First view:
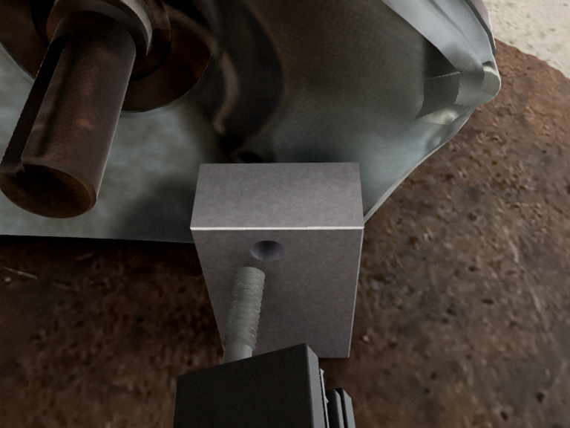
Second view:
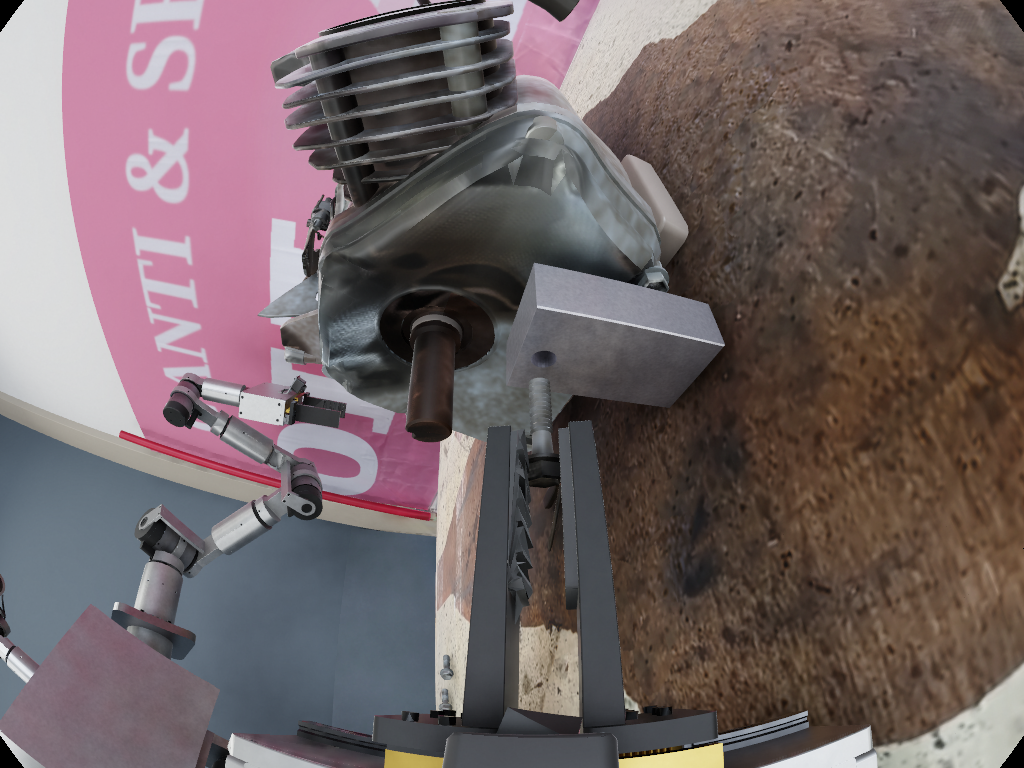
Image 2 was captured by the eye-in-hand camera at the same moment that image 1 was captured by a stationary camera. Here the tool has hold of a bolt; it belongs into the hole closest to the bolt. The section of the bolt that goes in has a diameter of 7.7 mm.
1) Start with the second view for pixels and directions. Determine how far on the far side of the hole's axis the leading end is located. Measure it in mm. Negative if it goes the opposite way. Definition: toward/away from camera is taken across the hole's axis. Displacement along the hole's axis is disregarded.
4
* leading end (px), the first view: (249, 275)
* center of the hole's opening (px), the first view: (268, 251)
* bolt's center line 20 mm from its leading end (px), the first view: (238, 348)
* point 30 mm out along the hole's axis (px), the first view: (263, 357)
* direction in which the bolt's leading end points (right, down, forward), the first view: [0.09, -0.79, 0.61]
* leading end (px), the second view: (539, 383)
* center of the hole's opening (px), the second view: (543, 359)
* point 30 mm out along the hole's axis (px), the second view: (548, 431)
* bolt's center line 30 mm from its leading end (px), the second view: (542, 462)
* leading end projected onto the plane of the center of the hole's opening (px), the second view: (538, 366)
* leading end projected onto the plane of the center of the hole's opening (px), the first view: (251, 249)
